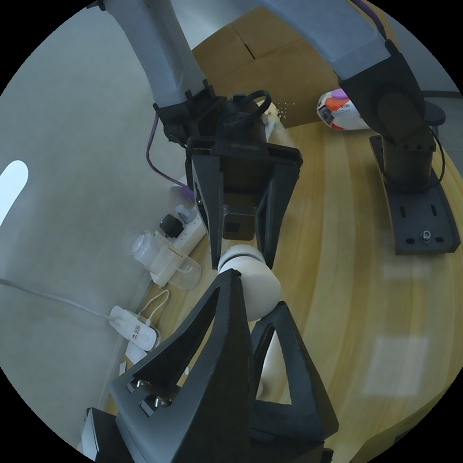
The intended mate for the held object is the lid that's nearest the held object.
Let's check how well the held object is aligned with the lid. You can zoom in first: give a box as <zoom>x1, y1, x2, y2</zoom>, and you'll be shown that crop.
<zoom>180, 240, 300, 360</zoom>
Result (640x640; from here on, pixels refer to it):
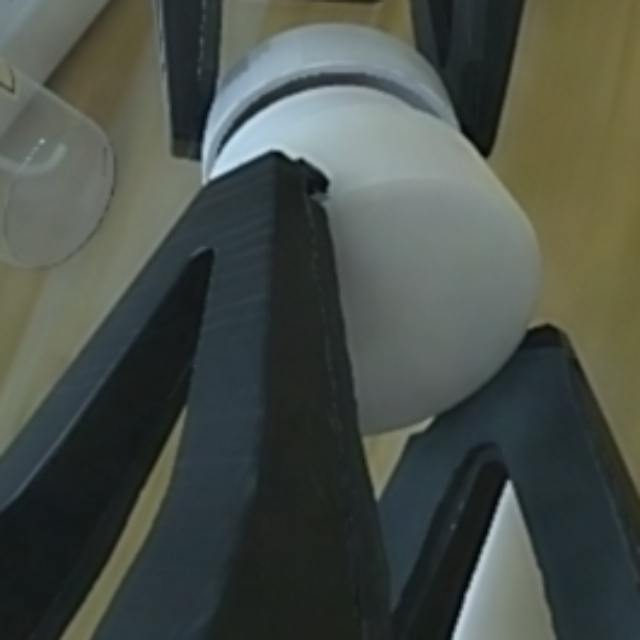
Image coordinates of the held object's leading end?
(327, 196)
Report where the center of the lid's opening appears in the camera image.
(335, 176)
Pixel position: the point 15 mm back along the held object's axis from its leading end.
(362, 270)
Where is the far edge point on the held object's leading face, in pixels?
(342, 288)
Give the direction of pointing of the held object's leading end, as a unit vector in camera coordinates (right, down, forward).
[-0.20, -0.31, 0.93]
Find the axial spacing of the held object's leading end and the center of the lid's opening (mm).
9
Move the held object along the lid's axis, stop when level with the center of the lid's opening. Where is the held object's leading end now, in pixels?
(322, 153)
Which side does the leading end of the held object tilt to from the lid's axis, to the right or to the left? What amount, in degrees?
10 degrees left
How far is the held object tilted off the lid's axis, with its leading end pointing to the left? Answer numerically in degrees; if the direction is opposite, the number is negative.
10
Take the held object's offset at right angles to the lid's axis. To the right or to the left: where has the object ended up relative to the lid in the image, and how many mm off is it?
To the left, 1 mm
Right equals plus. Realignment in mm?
1 mm
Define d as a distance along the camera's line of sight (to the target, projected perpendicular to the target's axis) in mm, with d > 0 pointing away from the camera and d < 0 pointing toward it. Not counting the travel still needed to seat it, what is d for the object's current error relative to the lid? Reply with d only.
-4
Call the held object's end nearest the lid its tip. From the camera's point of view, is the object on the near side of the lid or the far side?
The near side.
